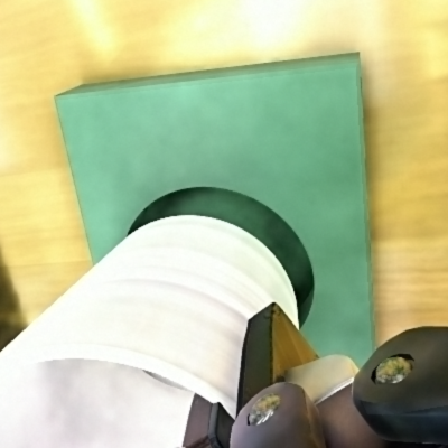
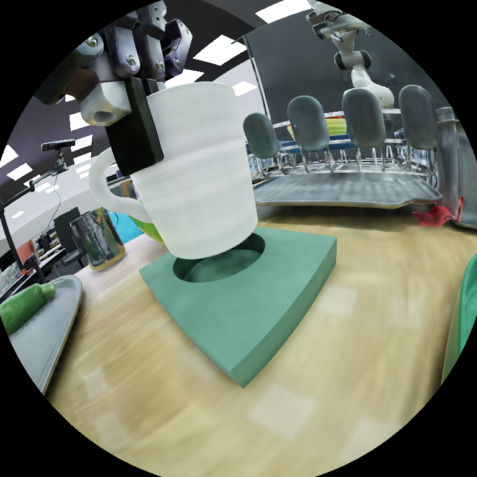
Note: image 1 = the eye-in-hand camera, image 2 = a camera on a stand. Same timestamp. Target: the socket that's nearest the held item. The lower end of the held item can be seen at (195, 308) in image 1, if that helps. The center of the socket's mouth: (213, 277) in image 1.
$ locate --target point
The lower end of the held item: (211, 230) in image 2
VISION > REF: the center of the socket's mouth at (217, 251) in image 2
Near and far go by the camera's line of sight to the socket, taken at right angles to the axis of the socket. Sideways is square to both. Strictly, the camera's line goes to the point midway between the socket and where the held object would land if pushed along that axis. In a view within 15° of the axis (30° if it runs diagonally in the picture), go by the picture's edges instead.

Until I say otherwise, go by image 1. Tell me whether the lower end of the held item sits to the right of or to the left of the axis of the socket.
Left
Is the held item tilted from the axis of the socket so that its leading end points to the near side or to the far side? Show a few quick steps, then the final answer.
If it were straight, the held item would be seen about 37° from end-on
It's seen about 30° from end-on
Its rear end leans 37 - 30 = 7° to the near side, so its leading end points to the far side
=> Far side
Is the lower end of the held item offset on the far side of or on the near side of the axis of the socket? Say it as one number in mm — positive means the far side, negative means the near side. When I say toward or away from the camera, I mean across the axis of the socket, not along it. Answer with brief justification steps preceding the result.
Image 1: leading end at (195, 308), socket at (213, 277)
Image 2: leading end at (211, 230), socket at (217, 251)
Let g be the gap along the axis, d the offset away from image 1's camera, and s the offset to the right in image 1
s ≈ -1.0 mm
In image 1 it looks 11.1 mm out along the axis: 0.56 g + 0.83 d = 11.1
In image 2 it looks 15.4 mm out along the axis: 0.9 g + 0.43 d = 15.4
Solving: g = 15.8 mm, d = 2.7 mm
=> 2.7
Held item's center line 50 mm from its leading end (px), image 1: (156, 408)
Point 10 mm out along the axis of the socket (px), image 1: (206, 293)
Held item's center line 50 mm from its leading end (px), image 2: (187, 159)
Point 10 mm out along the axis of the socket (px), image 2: (213, 239)
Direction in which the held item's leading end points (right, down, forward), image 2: [0.24, 0.83, 0.51]
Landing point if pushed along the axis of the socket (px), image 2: (218, 249)
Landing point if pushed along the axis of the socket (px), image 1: (208, 283)
